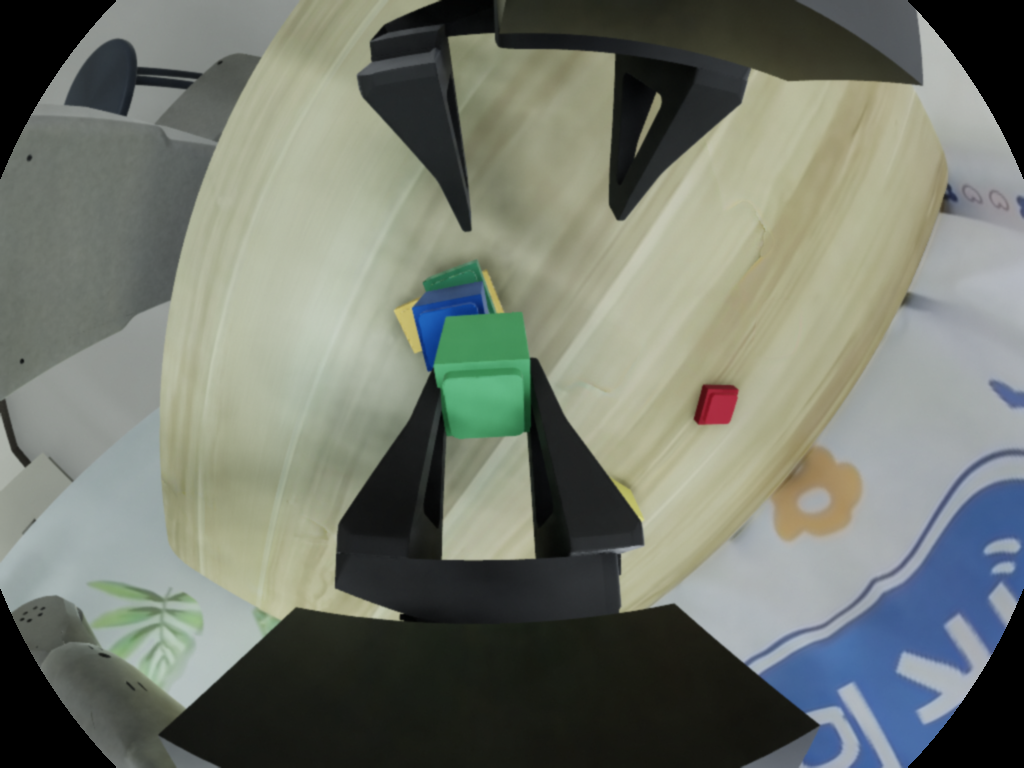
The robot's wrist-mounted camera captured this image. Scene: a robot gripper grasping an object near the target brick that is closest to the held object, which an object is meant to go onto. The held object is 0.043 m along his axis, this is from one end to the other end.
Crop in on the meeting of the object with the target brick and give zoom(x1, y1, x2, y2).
zoom(370, 260, 580, 470)
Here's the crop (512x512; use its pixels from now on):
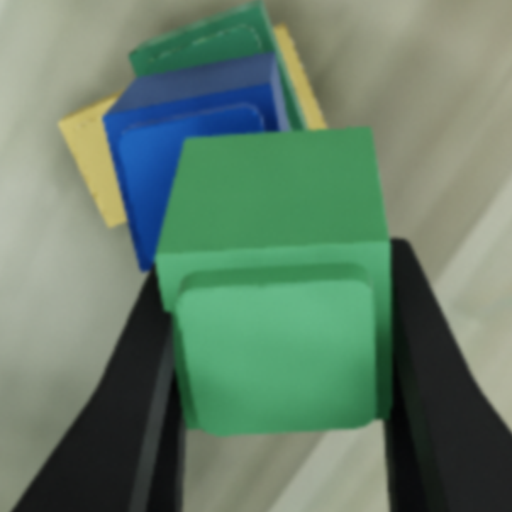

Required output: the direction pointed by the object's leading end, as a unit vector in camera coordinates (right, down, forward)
[-0.04, -0.57, 0.82]

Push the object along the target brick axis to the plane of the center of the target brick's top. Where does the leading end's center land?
(284, 203)

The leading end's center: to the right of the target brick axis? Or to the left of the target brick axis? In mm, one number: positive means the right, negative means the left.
15.5

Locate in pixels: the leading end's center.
(284, 211)

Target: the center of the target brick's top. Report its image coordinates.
(199, 188)

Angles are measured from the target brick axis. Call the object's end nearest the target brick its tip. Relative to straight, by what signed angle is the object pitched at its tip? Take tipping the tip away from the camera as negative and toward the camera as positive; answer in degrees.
+10°

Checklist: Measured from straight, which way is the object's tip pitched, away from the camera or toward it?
The tip is pitched 10° toward the camera.

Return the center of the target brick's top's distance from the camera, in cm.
16.9 cm

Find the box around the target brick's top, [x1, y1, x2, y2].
[112, 104, 285, 268]

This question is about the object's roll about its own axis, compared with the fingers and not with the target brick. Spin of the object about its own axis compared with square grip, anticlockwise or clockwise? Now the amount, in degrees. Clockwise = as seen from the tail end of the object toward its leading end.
4° anticlockwise

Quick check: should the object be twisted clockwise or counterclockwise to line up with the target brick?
counterclockwise

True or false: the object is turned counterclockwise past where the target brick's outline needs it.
False
